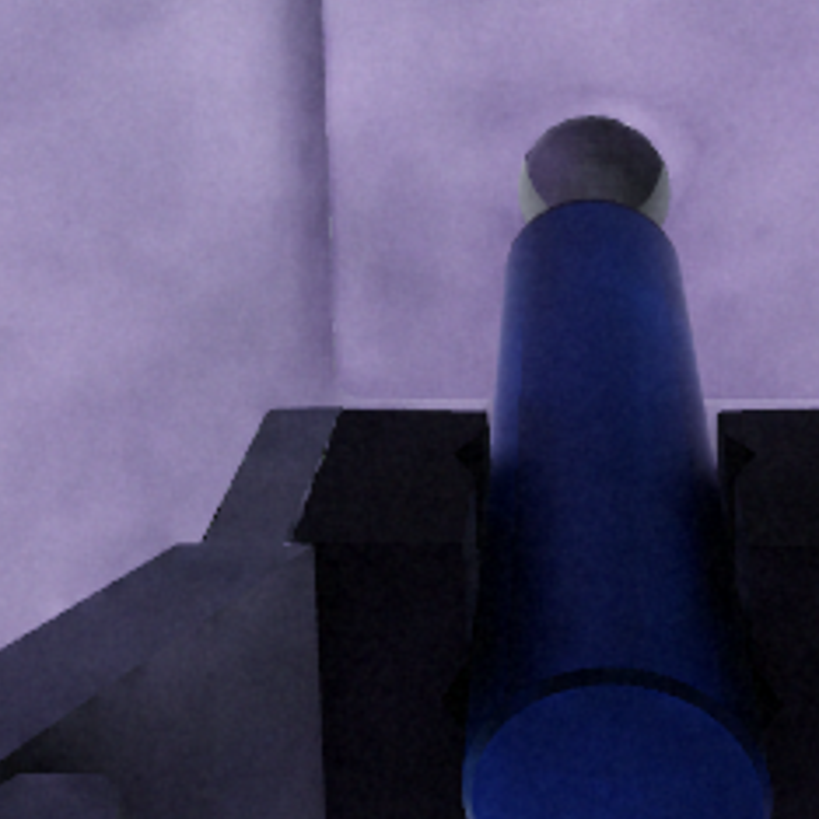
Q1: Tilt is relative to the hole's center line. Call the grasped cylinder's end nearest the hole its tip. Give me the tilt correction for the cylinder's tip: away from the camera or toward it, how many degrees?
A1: Away from the camera, 10°
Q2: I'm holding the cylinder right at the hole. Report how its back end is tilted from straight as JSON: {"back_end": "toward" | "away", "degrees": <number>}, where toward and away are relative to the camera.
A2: {"back_end": "away", "degrees": 10}
